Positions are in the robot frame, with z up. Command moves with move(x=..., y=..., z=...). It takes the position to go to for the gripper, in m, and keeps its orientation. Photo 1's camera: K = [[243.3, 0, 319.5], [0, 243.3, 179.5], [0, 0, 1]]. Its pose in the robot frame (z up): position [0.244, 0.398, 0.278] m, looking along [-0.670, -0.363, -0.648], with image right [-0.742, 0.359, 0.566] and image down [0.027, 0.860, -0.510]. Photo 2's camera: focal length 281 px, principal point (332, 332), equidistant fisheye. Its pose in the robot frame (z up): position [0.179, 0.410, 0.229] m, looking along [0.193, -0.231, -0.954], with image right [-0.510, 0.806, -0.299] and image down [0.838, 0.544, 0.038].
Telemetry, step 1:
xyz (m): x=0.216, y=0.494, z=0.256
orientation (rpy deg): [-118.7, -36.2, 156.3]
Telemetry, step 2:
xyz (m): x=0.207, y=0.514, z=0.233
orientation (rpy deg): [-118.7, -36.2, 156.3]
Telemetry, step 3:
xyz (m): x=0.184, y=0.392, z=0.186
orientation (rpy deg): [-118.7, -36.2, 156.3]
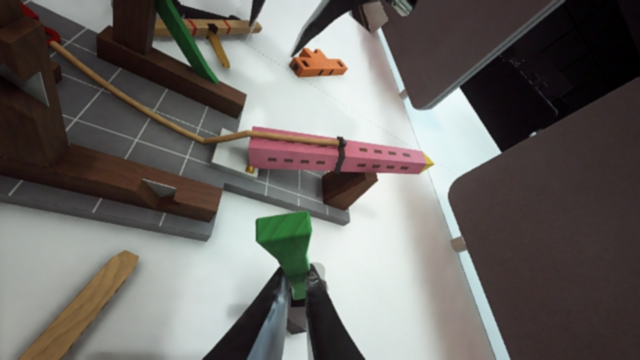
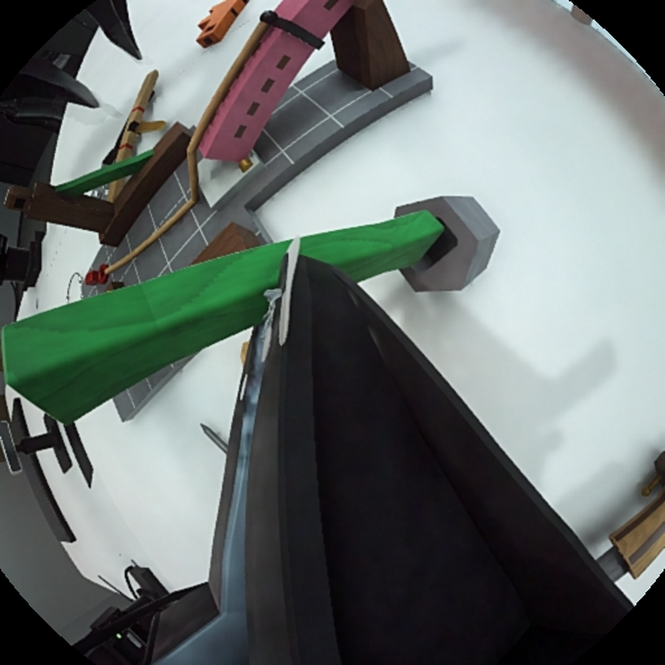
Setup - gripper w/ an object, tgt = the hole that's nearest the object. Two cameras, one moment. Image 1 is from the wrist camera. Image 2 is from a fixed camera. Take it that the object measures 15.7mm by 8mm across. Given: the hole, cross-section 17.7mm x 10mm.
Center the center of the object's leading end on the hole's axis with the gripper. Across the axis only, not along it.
move(x=0.186, y=0.394, z=0.185)

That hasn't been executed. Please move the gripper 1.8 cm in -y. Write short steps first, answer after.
Now at x=0.184, y=0.392, z=0.186
Move by x=0.000, y=-0.018, z=0.000
x: 0.184 + 0.000 = 0.184
y: 0.392 - 0.018 = 0.374
z: 0.186 + 0.000 = 0.186
Final answer: move(x=0.184, y=0.374, z=0.186)

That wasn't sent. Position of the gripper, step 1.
x=0.216, y=0.494, z=0.256

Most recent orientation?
[-118.7, -36.2, 156.3]
